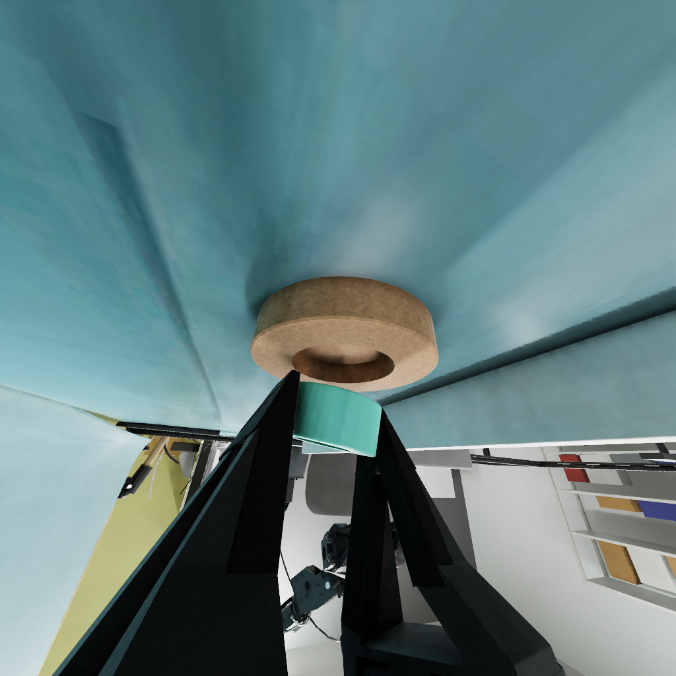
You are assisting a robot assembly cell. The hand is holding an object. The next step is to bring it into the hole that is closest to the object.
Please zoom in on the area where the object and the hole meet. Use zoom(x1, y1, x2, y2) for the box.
zoom(250, 300, 430, 480)
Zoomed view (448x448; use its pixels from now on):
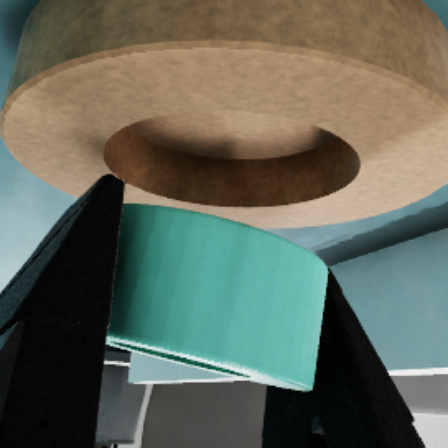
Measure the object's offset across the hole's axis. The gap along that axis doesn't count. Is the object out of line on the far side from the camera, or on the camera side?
On the far side from the camera, 4 mm.
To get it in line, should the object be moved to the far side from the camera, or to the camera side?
To the camera side, 4 mm.
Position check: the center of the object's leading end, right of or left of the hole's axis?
Left
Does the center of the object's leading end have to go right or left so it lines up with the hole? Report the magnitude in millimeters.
Right, 3 mm
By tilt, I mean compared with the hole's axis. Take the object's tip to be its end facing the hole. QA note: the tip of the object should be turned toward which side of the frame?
Left
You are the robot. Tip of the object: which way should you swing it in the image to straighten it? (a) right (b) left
b
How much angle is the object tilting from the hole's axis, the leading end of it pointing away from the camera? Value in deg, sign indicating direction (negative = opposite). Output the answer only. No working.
-1
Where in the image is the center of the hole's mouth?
(230, 168)
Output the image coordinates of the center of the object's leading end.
(207, 245)
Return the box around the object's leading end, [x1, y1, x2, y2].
[89, 201, 328, 280]
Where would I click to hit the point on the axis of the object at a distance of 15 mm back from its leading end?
(186, 334)
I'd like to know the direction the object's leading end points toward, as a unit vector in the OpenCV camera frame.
[0.22, -0.86, 0.45]
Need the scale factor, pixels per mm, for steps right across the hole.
5.5
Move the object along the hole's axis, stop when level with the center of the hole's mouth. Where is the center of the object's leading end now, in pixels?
(211, 175)
